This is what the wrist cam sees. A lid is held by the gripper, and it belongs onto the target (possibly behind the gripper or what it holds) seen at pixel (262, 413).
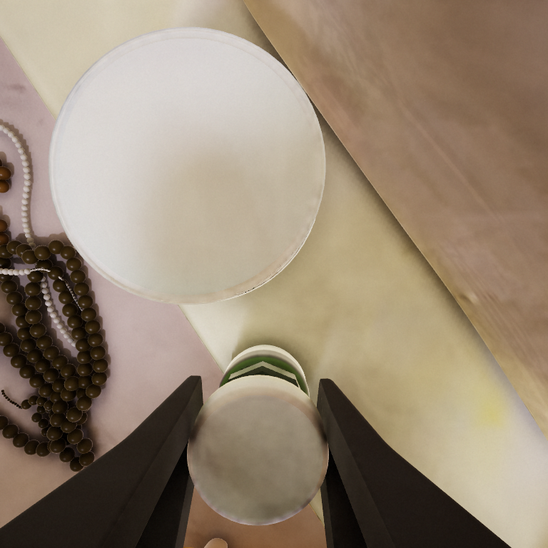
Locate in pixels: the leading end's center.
(259, 439)
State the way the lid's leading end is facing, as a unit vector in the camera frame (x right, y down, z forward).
[-0.01, -0.07, 1.00]
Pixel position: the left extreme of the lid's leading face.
(192, 434)
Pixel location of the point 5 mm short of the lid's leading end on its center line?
(258, 449)
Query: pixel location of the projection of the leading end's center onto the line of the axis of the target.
(259, 438)
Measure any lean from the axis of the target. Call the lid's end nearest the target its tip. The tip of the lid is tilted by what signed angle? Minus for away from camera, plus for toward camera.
+4°
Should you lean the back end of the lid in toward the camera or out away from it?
toward
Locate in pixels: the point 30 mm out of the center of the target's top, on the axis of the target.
(257, 462)
